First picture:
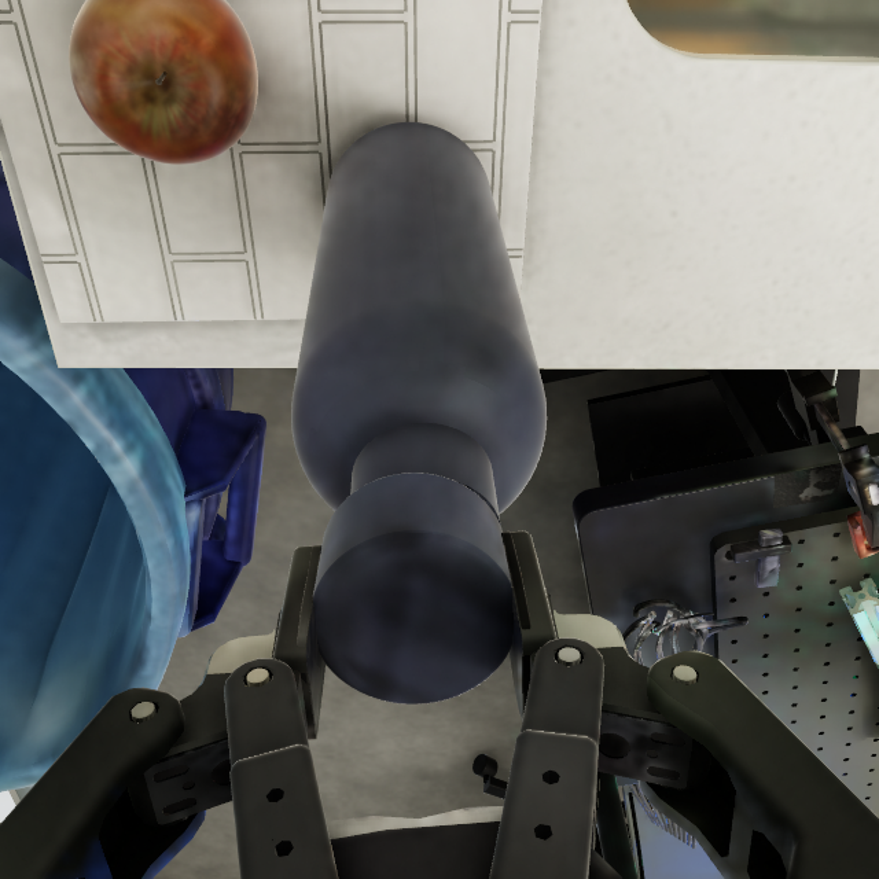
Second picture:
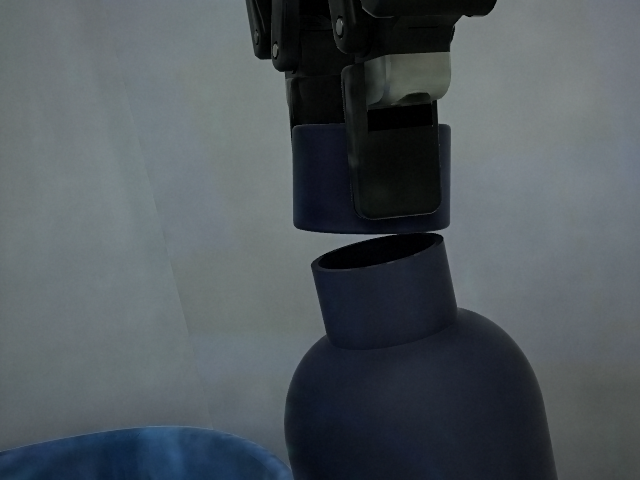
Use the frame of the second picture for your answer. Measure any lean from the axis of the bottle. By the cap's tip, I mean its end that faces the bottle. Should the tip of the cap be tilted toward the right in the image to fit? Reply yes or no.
yes
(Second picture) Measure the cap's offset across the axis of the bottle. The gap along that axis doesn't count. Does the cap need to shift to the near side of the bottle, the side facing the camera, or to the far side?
near
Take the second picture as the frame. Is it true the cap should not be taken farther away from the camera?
Yes
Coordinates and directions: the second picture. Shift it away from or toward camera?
Toward
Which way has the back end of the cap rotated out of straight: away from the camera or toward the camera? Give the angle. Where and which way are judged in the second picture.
Away from the camera, 5°
